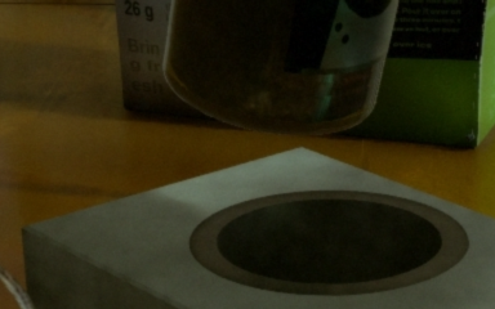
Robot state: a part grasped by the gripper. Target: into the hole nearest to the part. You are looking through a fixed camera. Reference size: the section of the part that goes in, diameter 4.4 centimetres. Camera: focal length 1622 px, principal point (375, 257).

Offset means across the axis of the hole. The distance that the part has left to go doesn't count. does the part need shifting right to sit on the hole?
yes

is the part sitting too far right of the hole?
no

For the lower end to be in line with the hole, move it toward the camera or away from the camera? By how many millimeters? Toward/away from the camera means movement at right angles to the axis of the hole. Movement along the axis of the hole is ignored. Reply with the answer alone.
toward, 3.7 mm

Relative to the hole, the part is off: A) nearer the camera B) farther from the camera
B

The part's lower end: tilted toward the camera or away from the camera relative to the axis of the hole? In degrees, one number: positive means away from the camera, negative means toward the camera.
8

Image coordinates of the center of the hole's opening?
(329, 238)

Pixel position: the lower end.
(268, 89)

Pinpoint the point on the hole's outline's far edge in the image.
(327, 198)

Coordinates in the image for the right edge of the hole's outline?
(441, 237)

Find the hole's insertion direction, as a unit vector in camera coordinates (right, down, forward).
[0.00, 0.92, 0.39]

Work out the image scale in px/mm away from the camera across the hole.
1.8

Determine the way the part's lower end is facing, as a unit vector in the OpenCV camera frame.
[-0.19, 0.85, 0.49]

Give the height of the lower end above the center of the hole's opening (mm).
31.5 mm

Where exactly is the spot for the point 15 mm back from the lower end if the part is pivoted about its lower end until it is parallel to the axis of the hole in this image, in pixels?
(267, 17)

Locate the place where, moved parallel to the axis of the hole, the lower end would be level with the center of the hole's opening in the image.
(271, 233)

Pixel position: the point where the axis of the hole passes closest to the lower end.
(328, 94)
